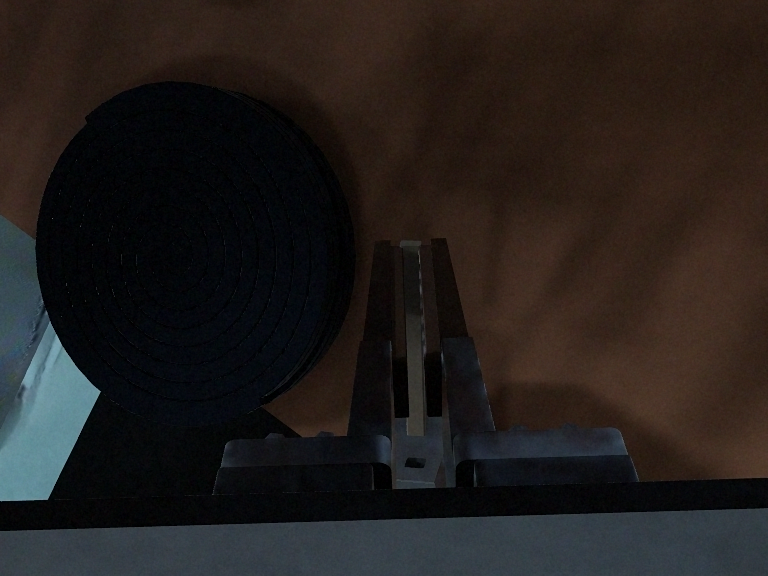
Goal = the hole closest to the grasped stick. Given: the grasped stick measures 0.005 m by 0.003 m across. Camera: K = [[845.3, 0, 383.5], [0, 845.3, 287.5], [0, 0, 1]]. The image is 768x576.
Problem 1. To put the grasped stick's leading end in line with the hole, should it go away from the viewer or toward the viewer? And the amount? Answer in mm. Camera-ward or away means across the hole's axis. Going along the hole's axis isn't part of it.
1.8 mm toward
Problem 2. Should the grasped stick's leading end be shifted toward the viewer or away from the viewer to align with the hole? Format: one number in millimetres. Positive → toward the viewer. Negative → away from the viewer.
+1.8
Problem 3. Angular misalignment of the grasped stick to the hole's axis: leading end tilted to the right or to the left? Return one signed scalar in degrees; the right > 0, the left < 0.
-10.1
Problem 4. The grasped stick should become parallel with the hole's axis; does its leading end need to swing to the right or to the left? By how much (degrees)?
10.1° right
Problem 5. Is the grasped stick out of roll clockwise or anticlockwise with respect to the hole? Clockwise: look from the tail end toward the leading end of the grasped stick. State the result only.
anticlockwise
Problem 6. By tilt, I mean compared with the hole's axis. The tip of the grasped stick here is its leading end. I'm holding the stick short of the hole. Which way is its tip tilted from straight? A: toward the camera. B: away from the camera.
A
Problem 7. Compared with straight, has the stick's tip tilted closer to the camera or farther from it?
Closer to the camera.
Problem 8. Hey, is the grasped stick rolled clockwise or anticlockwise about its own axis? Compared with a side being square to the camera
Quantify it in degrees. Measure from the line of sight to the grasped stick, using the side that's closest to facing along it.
7.3° clockwise
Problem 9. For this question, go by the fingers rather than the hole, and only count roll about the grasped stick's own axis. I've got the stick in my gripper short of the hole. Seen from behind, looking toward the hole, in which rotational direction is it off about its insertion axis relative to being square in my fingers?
Clockwise
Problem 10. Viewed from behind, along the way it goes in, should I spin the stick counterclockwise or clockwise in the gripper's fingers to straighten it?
counterclockwise
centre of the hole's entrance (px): [415, 462]
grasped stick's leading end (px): [416, 432]
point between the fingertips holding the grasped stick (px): [411, 269]
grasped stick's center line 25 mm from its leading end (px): [414, 354]
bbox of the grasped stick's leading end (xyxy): [406, 428, 426, 436]
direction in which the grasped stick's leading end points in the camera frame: [0.04, 0.89, 0.46]
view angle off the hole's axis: 46.2°
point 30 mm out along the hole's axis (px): [393, 379]
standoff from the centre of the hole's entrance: 9.0 mm
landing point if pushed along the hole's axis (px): [422, 456]
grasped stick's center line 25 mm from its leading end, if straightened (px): [398, 360]
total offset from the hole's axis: 3.0 mm
